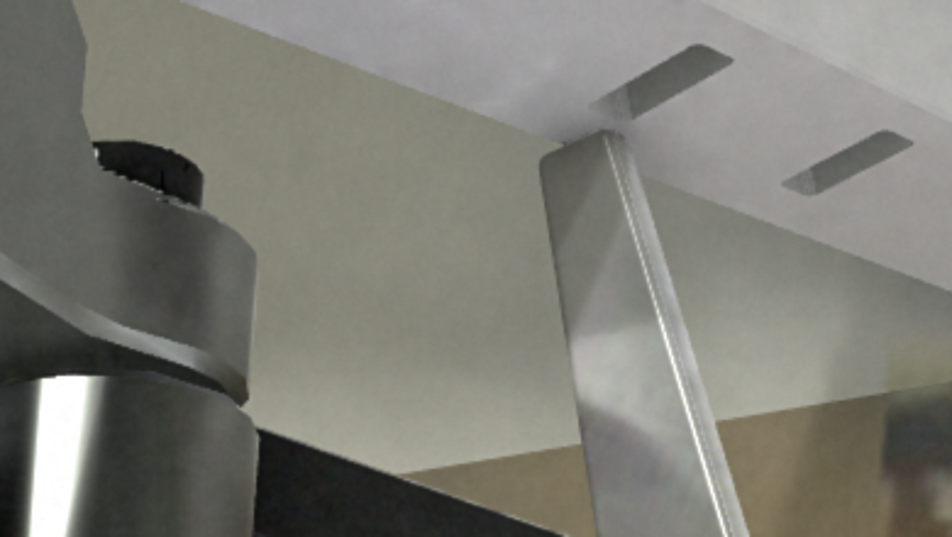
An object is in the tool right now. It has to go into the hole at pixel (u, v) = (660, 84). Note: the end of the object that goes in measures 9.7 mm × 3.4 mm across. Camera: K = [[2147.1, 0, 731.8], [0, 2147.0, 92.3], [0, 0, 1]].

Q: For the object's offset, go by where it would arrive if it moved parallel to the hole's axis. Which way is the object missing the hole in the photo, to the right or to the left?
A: It's missing it to the left.

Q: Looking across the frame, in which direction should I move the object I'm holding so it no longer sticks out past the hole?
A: To the right.

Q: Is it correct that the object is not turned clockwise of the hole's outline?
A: No

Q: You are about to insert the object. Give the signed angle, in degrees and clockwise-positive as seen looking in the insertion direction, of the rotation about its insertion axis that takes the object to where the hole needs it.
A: -11°

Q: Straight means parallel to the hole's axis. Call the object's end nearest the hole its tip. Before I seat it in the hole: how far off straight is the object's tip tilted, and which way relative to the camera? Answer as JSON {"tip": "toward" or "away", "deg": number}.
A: {"tip": "away", "deg": 3}

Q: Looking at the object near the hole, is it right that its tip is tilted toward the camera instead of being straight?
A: No

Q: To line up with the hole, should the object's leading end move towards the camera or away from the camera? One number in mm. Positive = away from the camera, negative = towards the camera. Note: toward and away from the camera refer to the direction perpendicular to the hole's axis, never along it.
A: -7

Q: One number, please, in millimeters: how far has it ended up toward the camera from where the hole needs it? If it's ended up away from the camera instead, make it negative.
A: -7 mm

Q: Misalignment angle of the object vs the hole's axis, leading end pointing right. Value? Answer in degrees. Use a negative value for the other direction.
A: -2
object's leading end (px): (582, 146)
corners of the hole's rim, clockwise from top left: (584, 107), (697, 42), (738, 60), (625, 123)
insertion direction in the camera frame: [-0.18, -0.86, 0.47]
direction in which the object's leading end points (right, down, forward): [-0.22, -0.83, 0.51]

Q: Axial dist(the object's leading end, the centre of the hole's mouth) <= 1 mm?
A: yes
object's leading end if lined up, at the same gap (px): (660, 83)
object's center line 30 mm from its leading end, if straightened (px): (647, 531)
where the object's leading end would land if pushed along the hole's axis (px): (582, 146)
